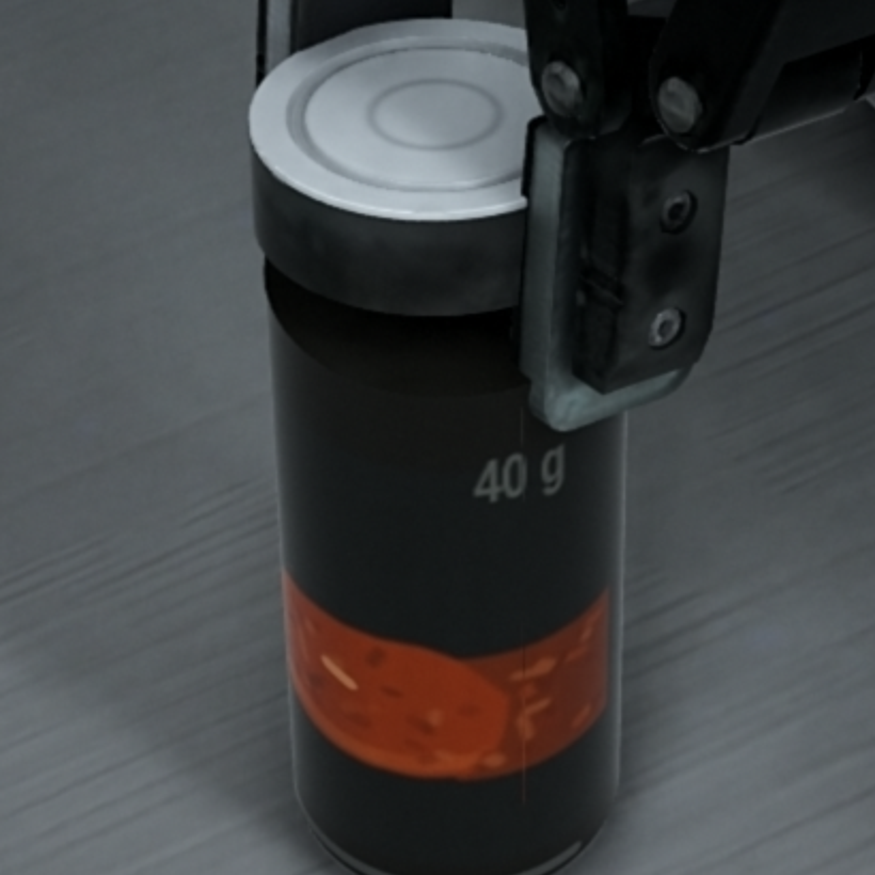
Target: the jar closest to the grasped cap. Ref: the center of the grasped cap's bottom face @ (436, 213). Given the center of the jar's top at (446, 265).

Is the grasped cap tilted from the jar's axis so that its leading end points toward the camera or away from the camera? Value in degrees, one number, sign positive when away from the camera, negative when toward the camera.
-10
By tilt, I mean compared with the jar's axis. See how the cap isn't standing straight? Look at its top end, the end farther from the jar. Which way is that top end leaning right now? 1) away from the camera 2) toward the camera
1
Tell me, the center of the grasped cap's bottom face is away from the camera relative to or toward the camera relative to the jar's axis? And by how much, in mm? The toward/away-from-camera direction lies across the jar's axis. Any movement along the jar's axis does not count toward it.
Away, 4.4 mm
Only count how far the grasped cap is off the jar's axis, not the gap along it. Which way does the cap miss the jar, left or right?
left
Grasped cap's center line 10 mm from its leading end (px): (435, 135)
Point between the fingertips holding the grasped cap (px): (474, 331)
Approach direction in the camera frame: [-0.01, 0.68, 0.73]
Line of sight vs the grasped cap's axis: 57°
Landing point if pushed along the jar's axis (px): (437, 238)
